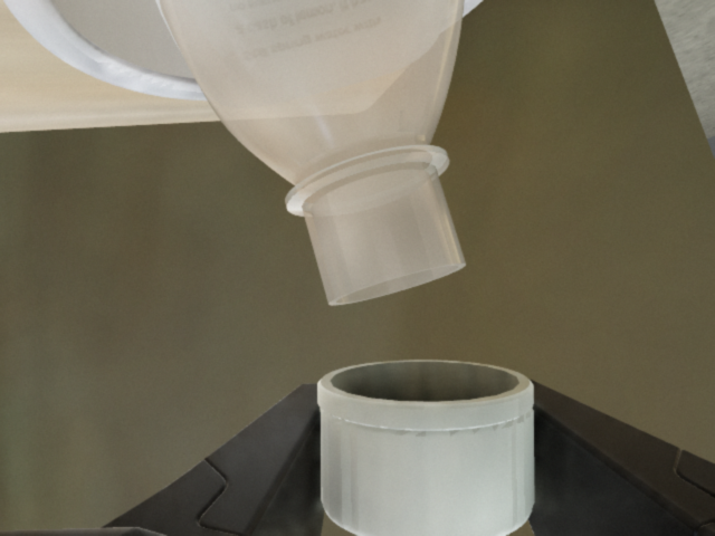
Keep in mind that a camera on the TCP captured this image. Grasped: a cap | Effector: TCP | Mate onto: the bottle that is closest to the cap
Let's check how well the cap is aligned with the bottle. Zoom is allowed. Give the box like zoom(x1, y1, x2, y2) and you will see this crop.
zoom(240, 146, 630, 536)
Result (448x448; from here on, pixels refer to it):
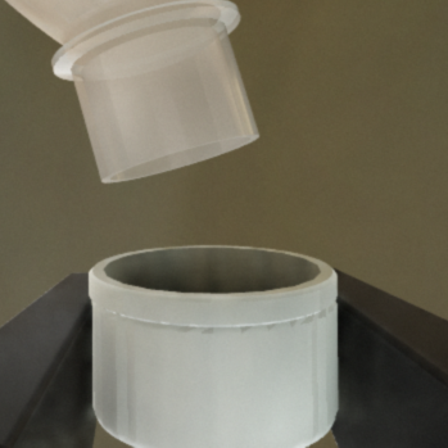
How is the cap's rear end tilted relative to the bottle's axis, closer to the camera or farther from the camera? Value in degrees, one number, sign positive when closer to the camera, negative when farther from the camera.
-10
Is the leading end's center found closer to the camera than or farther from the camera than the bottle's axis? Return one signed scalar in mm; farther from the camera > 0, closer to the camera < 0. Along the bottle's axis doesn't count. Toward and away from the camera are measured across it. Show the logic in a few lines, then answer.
Leading end at (210, 267), bottle at (180, 160)
Gap along the axis ≈ 16.0 mm
Pushed straight on, it lands at (177, 152)
Its miss has a component of 8.5 px closer to the camera
Scale that way ≈ 0.77 px/mm
Offset = 8.5 / 0.77 = 11.0 mm
Final answer: -11.0
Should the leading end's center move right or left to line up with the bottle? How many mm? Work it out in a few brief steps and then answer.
Leading end at (210, 267), bottle at (180, 160)
Gap along the axis ≈ 16.0 mm
Pushed straight on, it lands at (177, 152)
Its miss has a component of 1.1 px left
Scale that way ≈ 6.95 px/mm
Offset = 1.1 / 6.95 = 0.2 mm
Final answer: Right, 0.2 mm
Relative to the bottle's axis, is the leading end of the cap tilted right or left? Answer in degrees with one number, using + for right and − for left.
15
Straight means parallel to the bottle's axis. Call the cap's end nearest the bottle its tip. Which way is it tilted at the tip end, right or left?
right
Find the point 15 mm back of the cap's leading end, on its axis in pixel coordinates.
(212, 378)
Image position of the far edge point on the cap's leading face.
(208, 244)
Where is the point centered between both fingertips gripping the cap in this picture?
(189, 304)
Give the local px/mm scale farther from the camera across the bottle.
0.7
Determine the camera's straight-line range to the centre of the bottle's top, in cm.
10.8 cm
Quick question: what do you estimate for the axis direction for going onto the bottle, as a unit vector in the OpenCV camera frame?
[-0.27, -0.95, 0.15]
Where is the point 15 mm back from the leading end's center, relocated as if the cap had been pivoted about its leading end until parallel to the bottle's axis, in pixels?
(243, 379)
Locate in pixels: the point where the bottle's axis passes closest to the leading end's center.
(210, 263)
